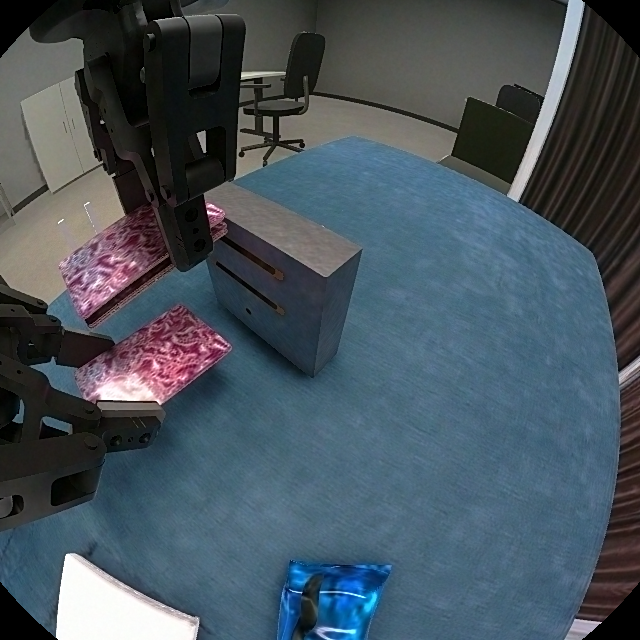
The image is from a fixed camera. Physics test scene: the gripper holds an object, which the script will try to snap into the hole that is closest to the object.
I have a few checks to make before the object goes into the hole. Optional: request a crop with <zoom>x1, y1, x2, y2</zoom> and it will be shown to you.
<zoom>20, 170, 310, 460</zoom>
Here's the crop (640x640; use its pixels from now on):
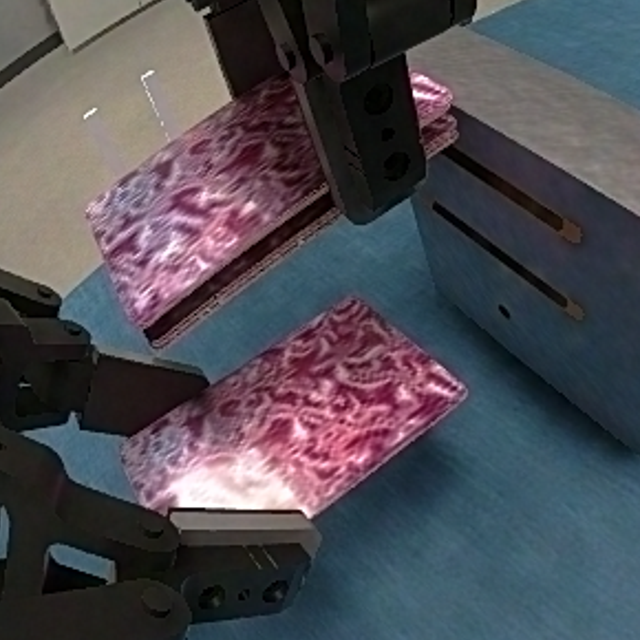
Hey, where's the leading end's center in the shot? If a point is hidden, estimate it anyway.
[406, 339]
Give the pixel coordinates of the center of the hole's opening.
[493, 249]
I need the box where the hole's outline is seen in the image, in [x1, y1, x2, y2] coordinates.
[432, 201, 567, 307]
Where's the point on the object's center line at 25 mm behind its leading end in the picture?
[334, 387]
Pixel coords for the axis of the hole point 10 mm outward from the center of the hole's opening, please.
[466, 269]
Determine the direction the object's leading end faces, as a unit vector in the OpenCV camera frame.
[0.60, -0.49, 0.63]
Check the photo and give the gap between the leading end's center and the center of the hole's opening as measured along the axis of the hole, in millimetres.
34
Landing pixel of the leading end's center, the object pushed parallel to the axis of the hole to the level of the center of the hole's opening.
[495, 271]
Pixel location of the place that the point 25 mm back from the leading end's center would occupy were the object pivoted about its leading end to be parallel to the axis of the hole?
[337, 395]
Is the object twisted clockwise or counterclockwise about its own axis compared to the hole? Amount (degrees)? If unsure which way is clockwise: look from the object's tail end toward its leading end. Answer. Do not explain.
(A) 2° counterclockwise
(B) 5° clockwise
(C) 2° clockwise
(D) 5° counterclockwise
D
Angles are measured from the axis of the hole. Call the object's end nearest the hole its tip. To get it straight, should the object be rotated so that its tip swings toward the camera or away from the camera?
Toward the camera
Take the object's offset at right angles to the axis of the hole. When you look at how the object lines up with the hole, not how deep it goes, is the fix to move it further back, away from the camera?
No
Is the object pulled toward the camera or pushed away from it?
pushed
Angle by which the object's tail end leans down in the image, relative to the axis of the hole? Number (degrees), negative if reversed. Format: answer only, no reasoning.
-5
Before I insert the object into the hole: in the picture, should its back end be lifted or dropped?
Dropped
